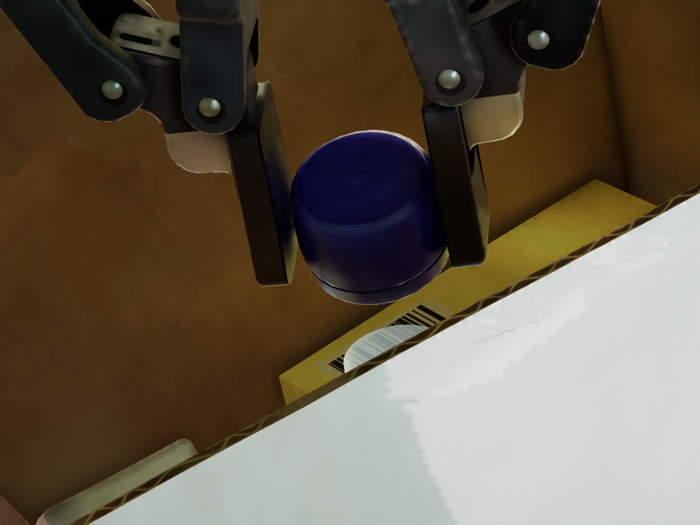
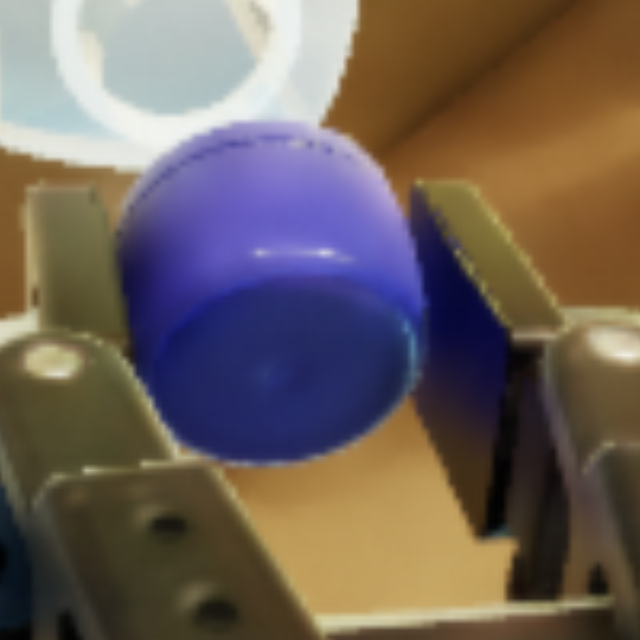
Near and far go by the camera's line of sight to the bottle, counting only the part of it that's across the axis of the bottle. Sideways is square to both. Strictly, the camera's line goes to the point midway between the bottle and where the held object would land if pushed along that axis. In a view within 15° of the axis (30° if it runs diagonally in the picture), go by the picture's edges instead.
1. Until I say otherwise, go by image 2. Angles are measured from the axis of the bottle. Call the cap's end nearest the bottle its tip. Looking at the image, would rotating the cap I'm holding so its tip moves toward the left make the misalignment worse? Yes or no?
No
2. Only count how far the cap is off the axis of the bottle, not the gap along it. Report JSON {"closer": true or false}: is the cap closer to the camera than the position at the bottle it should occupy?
{"closer": false}
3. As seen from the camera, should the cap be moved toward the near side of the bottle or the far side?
near
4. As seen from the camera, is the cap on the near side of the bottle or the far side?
far
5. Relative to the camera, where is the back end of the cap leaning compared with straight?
Away from the camera
